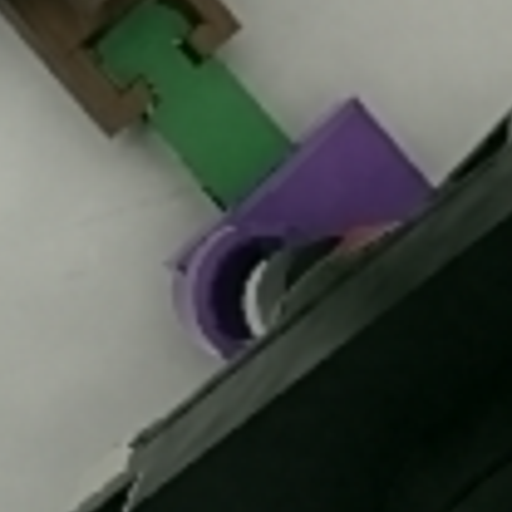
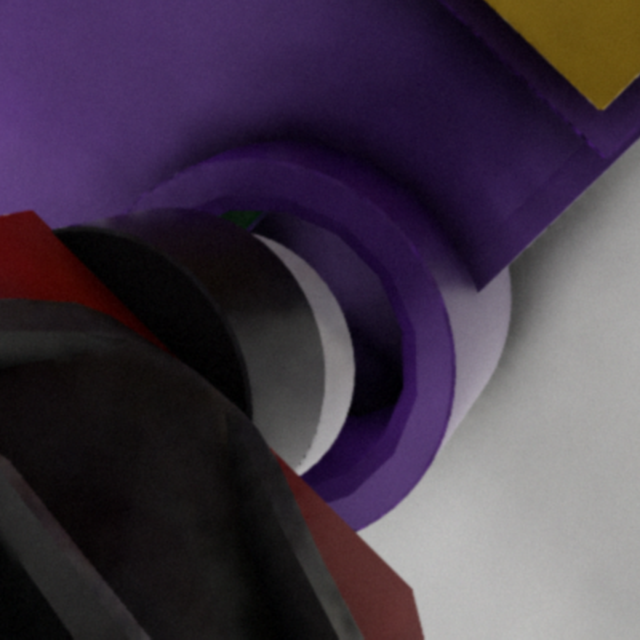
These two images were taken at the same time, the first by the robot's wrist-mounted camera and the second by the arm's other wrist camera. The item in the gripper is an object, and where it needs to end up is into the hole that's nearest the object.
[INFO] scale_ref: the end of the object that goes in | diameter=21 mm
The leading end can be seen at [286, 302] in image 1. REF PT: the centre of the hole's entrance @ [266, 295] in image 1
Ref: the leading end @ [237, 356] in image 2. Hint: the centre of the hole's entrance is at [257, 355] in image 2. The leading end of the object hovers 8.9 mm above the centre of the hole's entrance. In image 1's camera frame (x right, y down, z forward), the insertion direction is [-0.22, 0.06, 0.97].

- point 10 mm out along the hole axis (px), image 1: [278, 297]
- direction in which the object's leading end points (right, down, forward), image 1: [-0.30, 0.11, 0.95]
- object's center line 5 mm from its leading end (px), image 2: [214, 367]
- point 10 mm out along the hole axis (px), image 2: [221, 385]
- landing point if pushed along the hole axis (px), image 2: [268, 331]
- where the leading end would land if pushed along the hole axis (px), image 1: [275, 300]
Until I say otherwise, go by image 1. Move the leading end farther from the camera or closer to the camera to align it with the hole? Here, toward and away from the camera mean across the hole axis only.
closer
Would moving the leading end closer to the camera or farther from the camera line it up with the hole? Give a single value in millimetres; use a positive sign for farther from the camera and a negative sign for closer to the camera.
-2.3
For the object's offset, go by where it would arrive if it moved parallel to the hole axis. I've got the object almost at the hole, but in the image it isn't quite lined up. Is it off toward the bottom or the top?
bottom
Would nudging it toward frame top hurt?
No
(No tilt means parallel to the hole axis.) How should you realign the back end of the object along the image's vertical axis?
Tilt it down
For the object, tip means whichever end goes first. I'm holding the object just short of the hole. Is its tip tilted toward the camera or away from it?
Toward the camera.
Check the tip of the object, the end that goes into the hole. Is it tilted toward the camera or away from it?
Toward the camera
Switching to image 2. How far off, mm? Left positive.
-1.0 mm
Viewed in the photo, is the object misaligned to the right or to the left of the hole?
Right
